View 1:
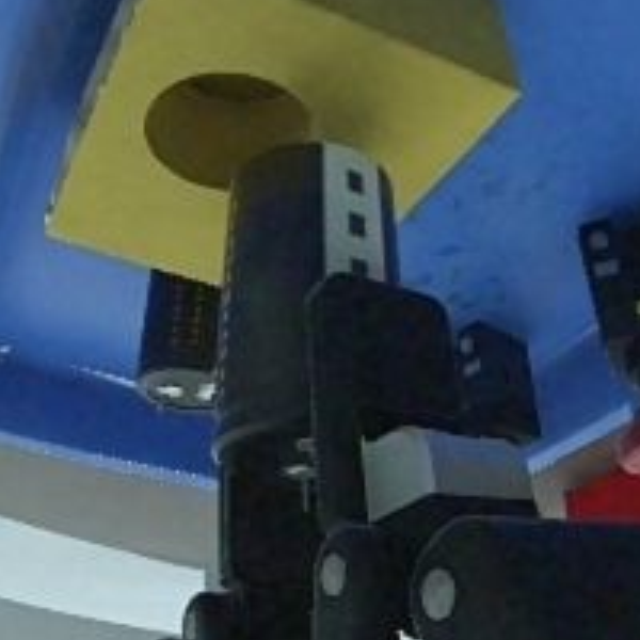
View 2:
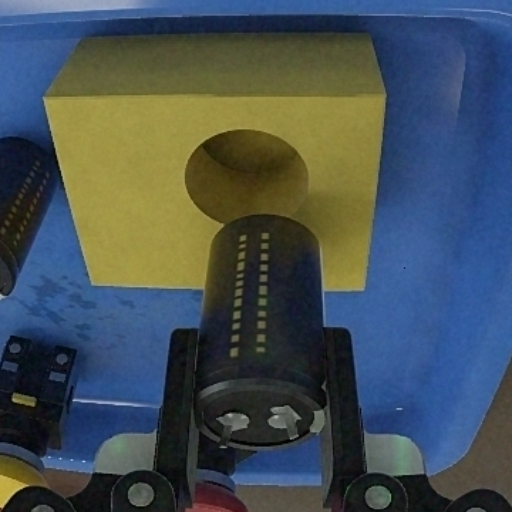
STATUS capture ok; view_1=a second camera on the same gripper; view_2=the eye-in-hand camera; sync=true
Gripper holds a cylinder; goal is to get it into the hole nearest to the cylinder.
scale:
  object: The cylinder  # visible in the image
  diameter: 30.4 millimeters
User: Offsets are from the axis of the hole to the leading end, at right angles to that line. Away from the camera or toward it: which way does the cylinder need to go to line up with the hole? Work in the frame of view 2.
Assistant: toward
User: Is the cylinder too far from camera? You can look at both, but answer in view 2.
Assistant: Yes
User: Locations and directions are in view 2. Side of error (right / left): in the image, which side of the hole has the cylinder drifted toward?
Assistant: Right
